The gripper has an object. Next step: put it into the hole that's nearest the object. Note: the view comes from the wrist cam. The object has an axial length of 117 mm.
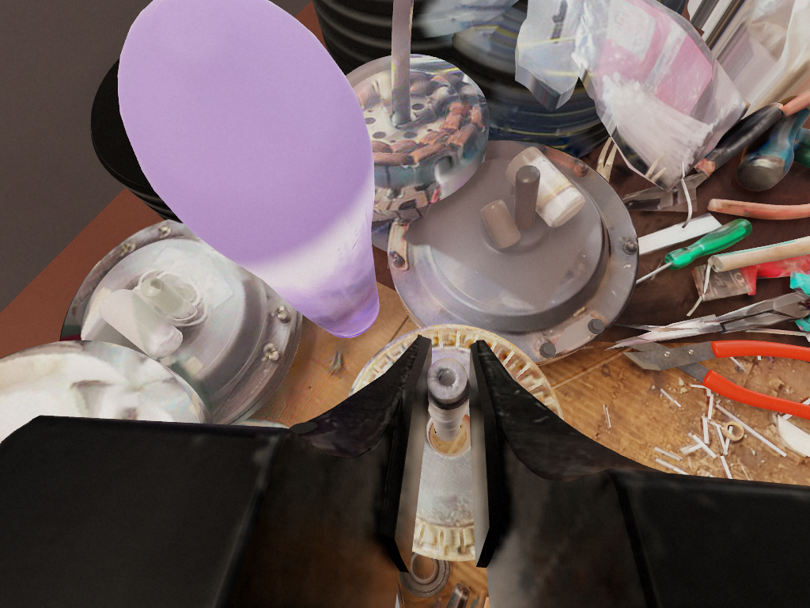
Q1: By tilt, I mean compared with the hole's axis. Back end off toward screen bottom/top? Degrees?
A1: Toward screen top, 5.1°
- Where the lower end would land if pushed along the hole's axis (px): [447, 428]
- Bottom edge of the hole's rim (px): [451, 457]
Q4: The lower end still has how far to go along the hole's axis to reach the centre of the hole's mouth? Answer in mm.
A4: Can't tell exactly when looking along the axis: probably 0 to 8 mm. A side view would settle it.
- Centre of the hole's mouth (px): [450, 431]
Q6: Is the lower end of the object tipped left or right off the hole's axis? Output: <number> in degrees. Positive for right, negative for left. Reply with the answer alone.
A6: 0.2
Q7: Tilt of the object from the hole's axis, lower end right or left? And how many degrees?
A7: Right, 0.2°
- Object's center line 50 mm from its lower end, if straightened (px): [447, 424]
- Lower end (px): [447, 428]
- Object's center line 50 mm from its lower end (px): [447, 413]
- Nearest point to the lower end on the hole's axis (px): [450, 431]
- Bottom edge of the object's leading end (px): [447, 441]
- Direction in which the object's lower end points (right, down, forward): [0.10, 0.41, 0.91]
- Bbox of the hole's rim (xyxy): [426, 406, 475, 457]
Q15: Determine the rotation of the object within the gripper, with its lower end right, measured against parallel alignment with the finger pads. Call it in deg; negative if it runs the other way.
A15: 0.6
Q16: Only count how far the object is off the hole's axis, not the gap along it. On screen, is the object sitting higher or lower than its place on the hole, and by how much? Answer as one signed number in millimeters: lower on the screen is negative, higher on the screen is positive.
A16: +1.7 mm
